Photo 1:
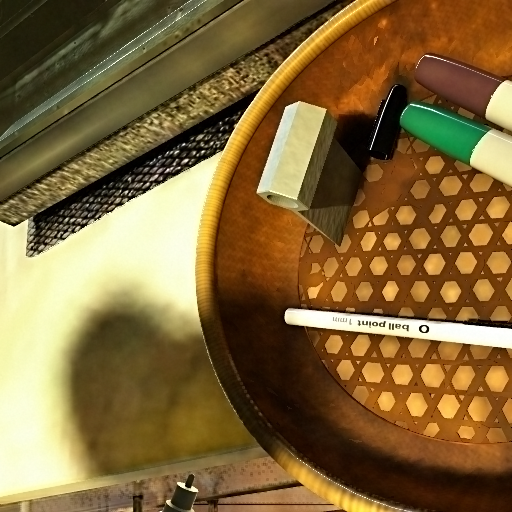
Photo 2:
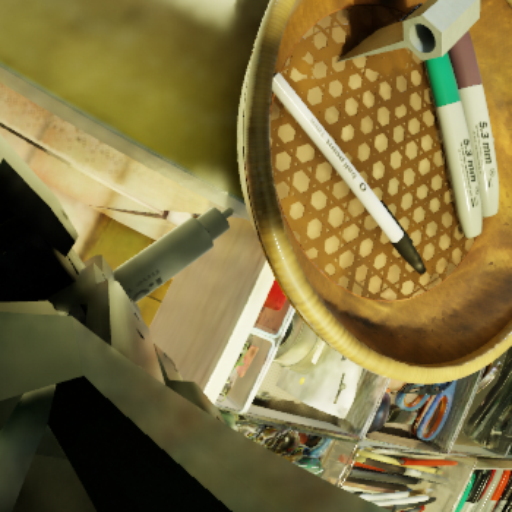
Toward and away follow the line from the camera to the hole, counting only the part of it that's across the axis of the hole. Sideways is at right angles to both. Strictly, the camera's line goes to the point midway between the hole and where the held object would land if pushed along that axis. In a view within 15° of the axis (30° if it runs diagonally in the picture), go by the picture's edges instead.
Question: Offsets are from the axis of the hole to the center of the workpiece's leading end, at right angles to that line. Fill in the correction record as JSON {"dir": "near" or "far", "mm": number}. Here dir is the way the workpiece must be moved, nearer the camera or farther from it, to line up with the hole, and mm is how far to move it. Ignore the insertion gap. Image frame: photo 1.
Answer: {"dir": "far", "mm": 3.9}
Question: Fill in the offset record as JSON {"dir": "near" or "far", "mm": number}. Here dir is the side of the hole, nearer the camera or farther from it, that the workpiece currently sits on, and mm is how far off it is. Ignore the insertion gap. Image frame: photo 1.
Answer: {"dir": "near", "mm": 3.9}
